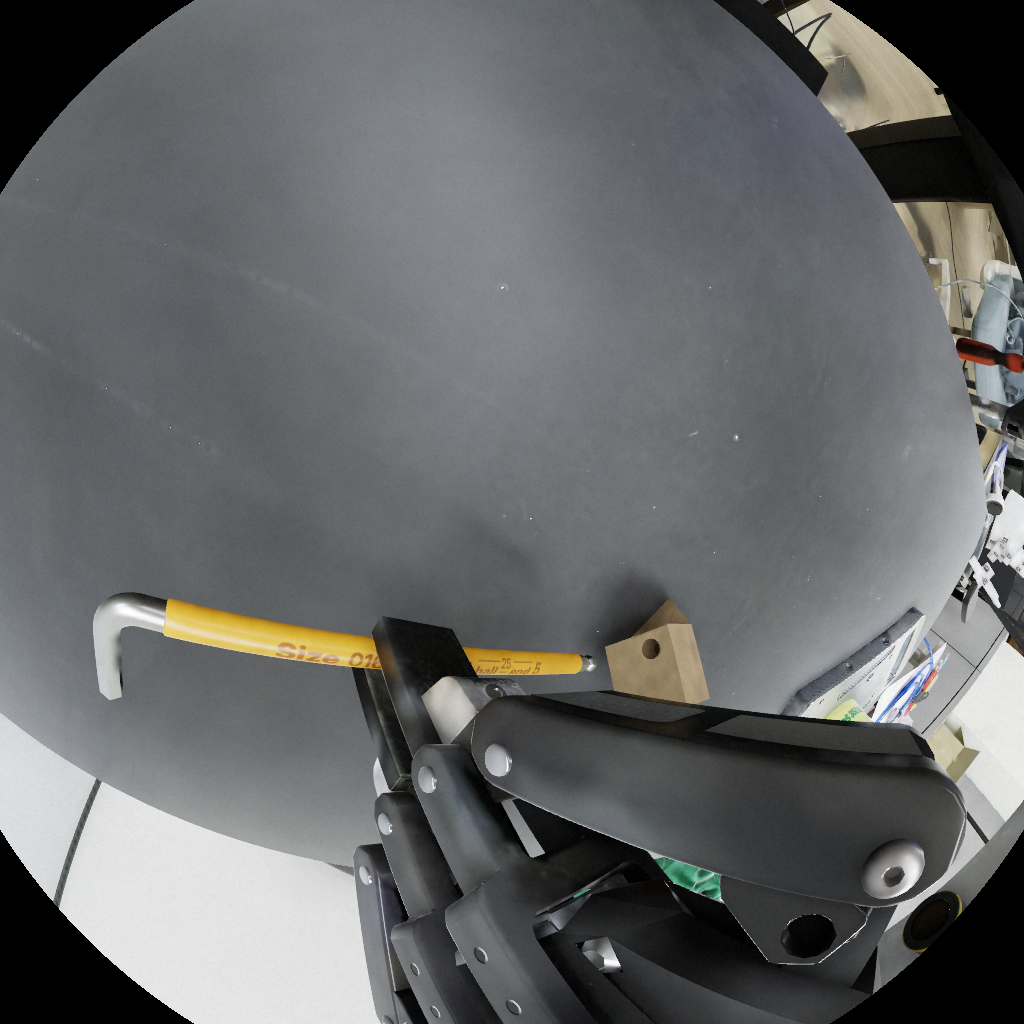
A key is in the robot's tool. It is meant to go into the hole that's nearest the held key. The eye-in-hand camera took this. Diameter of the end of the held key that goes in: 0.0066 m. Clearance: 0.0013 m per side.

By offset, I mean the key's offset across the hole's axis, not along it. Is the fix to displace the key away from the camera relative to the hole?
No
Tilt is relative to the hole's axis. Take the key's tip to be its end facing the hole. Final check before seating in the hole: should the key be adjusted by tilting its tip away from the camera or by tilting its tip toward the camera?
It should be adjusted by tilting its tip 4.6° toward the camera.
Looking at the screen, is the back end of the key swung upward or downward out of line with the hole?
upward
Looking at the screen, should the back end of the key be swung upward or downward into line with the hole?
downward
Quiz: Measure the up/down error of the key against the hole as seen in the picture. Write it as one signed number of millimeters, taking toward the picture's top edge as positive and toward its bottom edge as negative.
-4.4 mm
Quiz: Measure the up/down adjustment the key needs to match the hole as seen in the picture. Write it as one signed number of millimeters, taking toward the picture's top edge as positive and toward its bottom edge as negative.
+4.4 mm
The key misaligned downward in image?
Yes
